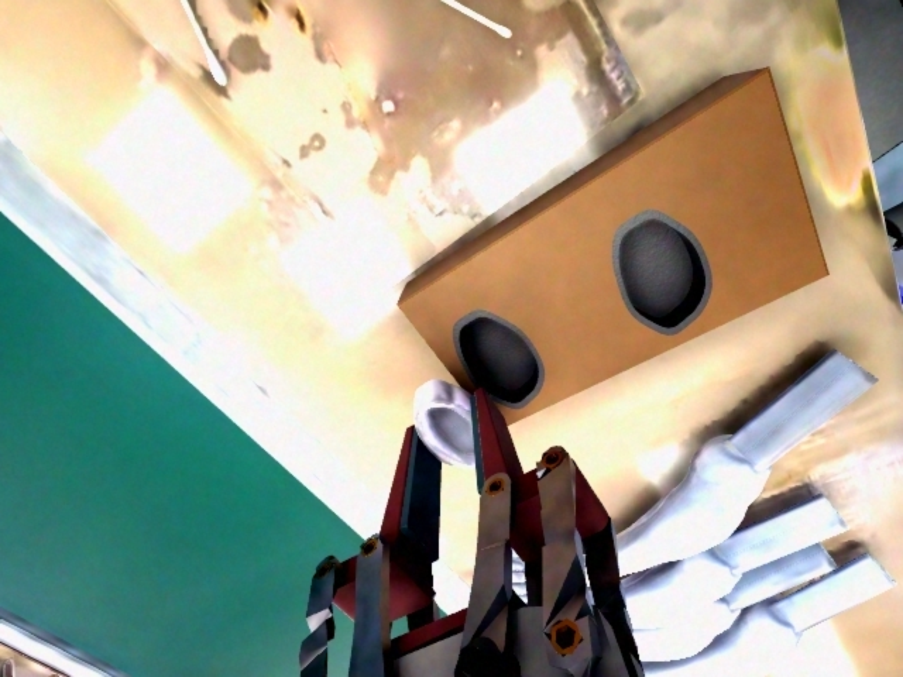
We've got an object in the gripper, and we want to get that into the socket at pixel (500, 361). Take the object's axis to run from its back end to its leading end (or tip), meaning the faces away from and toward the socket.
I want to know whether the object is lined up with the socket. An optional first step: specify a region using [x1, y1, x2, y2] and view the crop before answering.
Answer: [330, 230, 630, 530]
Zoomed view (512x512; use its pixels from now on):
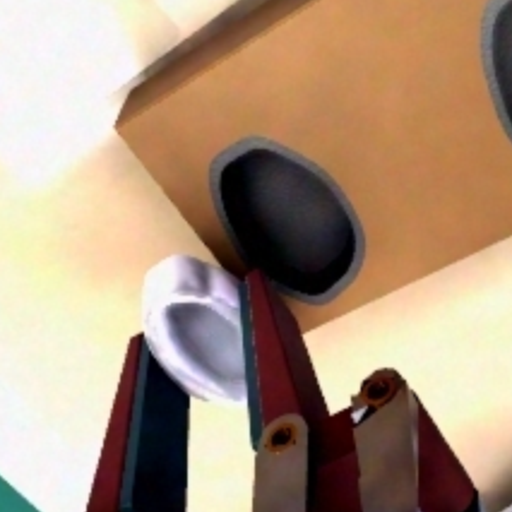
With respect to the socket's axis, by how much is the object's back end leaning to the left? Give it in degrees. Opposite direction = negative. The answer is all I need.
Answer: -8
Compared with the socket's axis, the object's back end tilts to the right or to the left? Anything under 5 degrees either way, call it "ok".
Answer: Right
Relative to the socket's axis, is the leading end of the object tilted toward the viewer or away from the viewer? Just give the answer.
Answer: Toward
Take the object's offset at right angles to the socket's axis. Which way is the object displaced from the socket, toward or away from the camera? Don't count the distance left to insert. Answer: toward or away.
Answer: away
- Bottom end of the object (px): (209, 315)
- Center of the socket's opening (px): (289, 224)
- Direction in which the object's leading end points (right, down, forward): [-0.09, -0.50, 0.86]
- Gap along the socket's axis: 5.9 mm
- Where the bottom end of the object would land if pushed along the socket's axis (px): (210, 302)
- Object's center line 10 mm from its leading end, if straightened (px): (207, 338)
